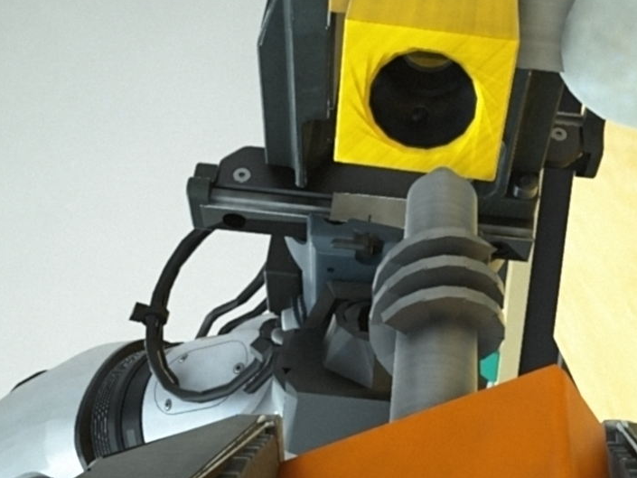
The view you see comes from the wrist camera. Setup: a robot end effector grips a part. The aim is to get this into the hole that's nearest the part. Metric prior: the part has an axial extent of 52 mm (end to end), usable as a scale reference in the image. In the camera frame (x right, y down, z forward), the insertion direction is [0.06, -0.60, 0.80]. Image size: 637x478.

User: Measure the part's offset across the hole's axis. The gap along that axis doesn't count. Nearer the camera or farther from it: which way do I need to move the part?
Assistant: Farther from it.
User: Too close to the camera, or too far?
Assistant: Too close.
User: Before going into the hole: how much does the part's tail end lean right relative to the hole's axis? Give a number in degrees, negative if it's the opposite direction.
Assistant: 0
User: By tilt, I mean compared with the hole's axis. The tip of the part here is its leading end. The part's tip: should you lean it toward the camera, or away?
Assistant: away
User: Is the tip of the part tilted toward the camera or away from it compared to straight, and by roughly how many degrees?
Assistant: Toward the camera, 4°
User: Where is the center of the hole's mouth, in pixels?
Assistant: (421, 103)
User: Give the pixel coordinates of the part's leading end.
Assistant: (443, 175)
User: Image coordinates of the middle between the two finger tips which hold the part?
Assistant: (439, 442)
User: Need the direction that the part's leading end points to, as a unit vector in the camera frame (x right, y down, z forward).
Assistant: [0.05, -0.66, 0.75]
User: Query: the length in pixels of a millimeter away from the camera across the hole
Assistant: 7.6
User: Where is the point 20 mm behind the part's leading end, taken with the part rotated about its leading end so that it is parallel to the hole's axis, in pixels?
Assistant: (437, 292)
